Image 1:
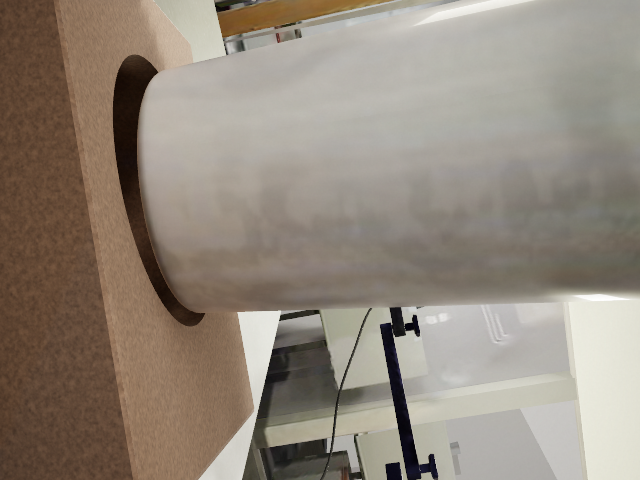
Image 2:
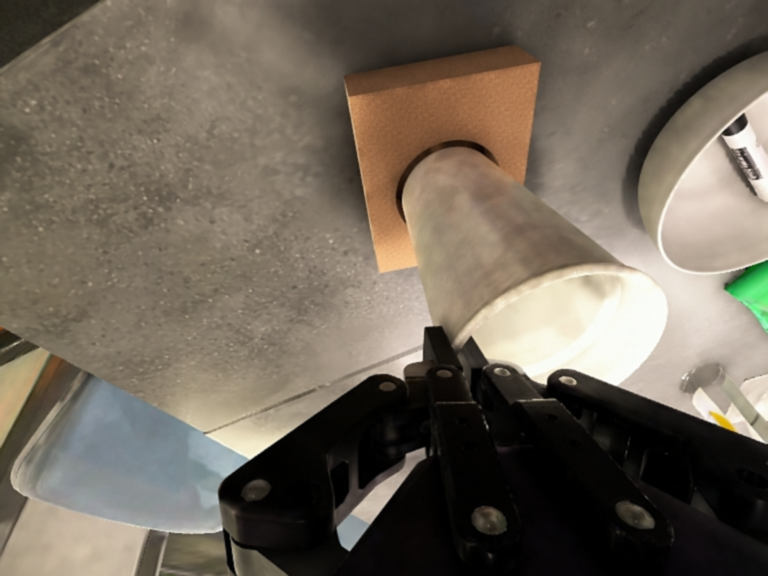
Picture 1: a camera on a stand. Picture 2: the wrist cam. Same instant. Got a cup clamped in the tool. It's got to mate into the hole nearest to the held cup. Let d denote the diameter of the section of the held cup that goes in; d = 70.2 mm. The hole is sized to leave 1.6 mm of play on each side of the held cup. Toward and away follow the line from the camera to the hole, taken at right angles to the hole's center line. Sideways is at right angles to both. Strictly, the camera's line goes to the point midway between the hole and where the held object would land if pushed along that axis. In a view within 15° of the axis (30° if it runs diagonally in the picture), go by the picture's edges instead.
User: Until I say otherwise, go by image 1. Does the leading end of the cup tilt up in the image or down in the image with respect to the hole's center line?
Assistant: Up
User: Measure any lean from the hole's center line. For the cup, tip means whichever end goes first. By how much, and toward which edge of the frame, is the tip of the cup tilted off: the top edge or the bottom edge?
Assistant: 4° toward the top edge
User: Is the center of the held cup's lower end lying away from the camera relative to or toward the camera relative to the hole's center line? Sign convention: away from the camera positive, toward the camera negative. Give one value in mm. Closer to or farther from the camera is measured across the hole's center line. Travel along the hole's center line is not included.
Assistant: 0.6
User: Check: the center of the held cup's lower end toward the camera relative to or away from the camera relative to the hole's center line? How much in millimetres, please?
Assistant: 0.6 mm away
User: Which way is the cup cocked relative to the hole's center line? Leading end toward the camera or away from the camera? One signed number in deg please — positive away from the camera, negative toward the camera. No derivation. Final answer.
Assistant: 2
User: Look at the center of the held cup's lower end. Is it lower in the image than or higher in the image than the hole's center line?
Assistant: Lower
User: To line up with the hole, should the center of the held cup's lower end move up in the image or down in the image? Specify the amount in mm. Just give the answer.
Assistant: 1.0 mm up
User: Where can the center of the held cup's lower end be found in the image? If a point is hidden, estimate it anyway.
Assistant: (181, 193)
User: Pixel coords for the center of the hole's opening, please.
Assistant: (171, 192)
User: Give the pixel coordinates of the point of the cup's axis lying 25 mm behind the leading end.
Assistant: (271, 182)
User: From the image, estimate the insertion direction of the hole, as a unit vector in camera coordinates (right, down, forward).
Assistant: [-0.98, 0.18, 0.08]
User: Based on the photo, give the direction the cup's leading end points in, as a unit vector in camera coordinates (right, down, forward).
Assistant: [-0.99, 0.12, 0.11]
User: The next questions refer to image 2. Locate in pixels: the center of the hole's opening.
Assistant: (448, 192)
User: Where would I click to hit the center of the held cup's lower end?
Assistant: (448, 193)
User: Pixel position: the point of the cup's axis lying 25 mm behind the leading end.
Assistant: (460, 211)
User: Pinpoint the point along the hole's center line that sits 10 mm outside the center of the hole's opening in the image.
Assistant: (452, 200)
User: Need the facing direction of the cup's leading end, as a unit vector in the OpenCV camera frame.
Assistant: [-0.17, -0.63, 0.76]
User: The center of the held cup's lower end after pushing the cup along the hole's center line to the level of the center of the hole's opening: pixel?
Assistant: (447, 191)
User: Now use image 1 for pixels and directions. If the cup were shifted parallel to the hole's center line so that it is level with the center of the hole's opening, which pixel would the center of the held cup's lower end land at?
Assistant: (172, 195)
